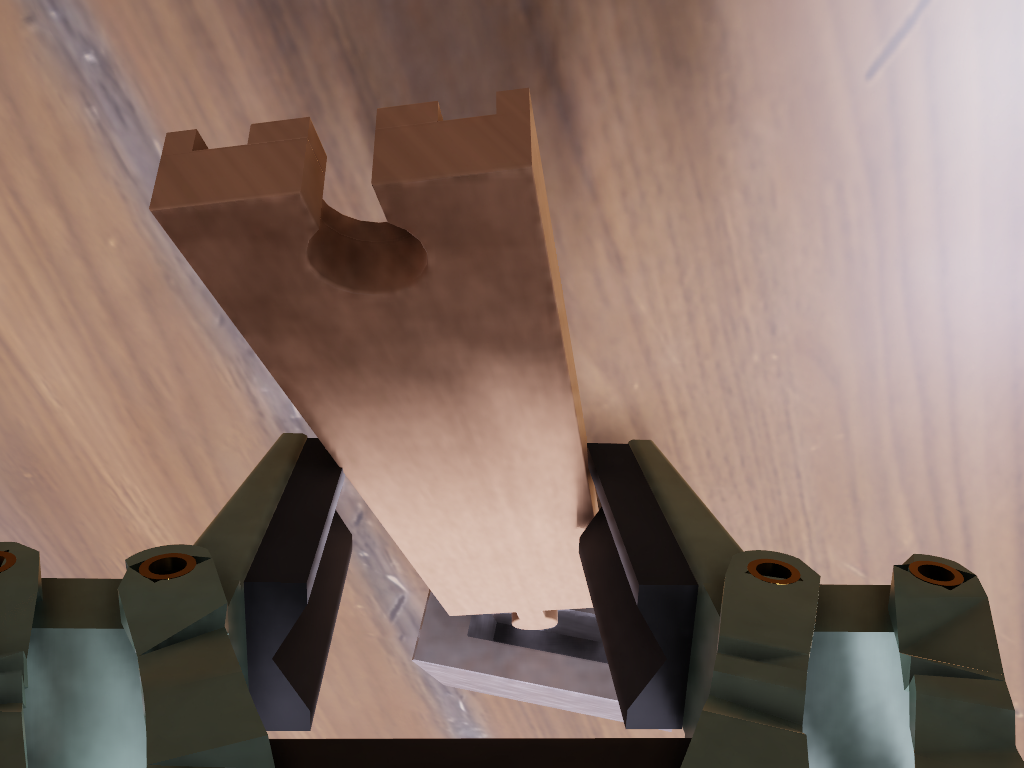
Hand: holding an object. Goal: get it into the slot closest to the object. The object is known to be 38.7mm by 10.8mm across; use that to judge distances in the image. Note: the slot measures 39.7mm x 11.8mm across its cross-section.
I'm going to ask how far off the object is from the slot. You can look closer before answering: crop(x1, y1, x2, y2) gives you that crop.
crop(390, 310, 800, 720)
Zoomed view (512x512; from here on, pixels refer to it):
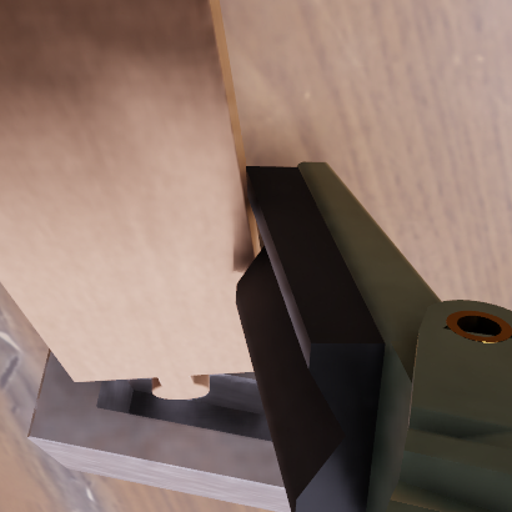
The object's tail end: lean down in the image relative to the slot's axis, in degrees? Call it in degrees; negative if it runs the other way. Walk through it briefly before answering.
Leading end at (183, 373)
50 mm back along its center line: (147, 290)
If it were straight, that would be at (152, 307)
The difference has a component of 16.5 px up in the image
At about 5.83 px/mm, that's 16.5 / 5.83 = 2.8 mm
Its tail end leans asin(2.8 / 50) = 3° that way, so its leading end points down in the image
Answer: -3
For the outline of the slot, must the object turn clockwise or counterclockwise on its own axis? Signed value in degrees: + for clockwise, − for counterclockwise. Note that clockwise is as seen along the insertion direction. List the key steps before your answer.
Across its leading end, its midline runs from (164, 374) to (202, 372)
Matched to the slot, that would run from (165, 370) to (201, 377)
So it's rolled about 13° counterclockwise
Answer: +13
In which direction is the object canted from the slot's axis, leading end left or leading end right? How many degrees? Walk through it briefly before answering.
Leading end at (183, 373)
50 mm back along its center line: (147, 290)
If it were straight, that would be at (152, 307)
The difference has a component of 4.8 px left
At about 5.93 px/mm, that's 4.8 / 5.93 = 0.8 mm
Its tail end leans asin(0.8 / 50) = 1° that way, so its leading end points right
Answer: 1° right
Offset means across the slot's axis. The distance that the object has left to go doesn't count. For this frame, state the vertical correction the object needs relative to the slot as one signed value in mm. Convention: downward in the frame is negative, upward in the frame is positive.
-3.3 mm
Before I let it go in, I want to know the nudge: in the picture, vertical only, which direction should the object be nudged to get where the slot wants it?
Down
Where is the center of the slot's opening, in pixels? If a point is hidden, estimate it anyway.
(193, 396)
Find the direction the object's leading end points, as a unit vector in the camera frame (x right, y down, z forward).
[0.14, 0.49, 0.86]
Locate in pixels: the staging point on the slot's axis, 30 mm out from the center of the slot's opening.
(178, 364)
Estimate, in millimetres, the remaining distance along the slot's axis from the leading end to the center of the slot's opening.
Unclear when looking along the axis: probably 0 to 12 mm. A look from the side would settle it.
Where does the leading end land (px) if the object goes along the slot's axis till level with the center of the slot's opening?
(186, 381)
